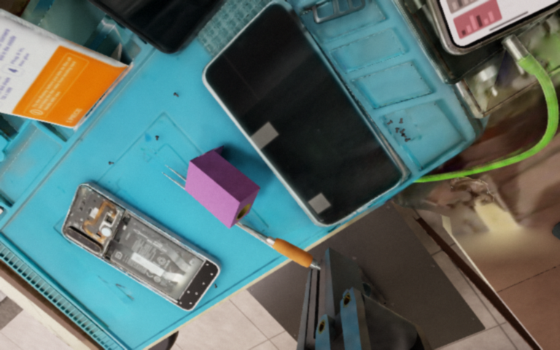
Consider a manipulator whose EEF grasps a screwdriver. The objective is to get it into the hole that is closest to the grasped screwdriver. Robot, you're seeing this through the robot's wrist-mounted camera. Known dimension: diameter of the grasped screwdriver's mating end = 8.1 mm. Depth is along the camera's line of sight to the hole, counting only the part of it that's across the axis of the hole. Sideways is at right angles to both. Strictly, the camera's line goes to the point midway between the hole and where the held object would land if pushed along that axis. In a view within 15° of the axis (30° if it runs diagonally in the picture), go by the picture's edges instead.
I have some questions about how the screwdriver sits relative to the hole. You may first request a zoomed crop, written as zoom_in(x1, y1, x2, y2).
zoom_in(190, 180, 290, 280)
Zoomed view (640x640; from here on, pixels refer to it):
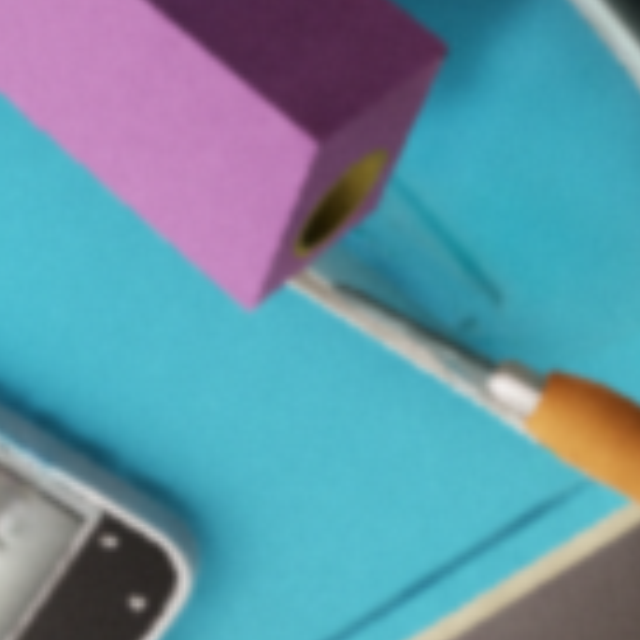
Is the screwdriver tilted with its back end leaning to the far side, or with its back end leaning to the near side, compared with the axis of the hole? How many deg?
far side, 13 deg
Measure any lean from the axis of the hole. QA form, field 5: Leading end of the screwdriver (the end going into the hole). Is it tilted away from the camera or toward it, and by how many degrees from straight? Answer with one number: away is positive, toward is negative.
-13°
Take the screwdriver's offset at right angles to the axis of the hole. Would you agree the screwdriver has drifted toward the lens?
Yes
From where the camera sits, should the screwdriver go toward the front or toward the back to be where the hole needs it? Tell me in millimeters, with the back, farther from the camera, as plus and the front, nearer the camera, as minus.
+7.2 mm
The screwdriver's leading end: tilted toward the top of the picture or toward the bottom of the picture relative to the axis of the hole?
down
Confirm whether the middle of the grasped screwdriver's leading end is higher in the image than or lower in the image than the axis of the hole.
lower
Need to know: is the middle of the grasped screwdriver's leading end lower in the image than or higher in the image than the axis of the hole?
lower
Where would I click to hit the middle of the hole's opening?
[340, 203]
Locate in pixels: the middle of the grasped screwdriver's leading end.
[330, 285]
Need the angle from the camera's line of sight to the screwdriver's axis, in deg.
90 deg
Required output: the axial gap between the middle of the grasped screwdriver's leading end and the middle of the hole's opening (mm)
6.9 mm
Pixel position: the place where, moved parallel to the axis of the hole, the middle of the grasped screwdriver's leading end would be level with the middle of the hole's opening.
[283, 244]
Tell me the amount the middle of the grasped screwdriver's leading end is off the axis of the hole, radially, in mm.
10.3 mm
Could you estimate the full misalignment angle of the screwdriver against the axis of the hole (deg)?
17 deg
